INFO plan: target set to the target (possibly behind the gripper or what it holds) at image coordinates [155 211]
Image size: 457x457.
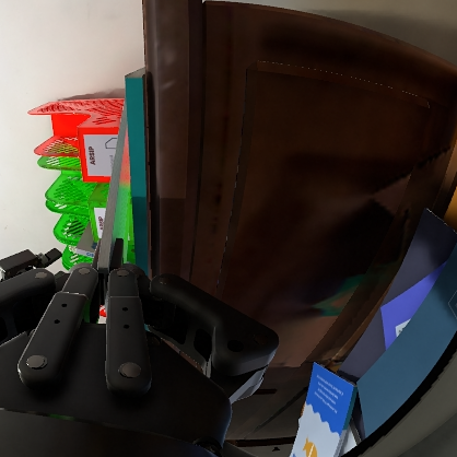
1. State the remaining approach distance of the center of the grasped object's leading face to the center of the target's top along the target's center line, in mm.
26 mm
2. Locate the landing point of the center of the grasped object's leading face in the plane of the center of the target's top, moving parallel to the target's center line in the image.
[151, 240]
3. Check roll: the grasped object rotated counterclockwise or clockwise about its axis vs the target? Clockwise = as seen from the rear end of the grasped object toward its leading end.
Clockwise
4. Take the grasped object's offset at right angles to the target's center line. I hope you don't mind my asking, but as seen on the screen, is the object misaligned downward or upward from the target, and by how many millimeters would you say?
Downward, 27 mm
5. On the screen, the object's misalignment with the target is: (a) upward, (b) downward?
(b) downward
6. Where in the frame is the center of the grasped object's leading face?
[124, 238]
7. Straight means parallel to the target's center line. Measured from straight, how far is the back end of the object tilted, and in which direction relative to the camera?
10°, toward the camera
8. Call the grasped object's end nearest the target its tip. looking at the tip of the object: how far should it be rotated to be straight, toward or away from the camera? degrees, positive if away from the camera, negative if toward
-10°
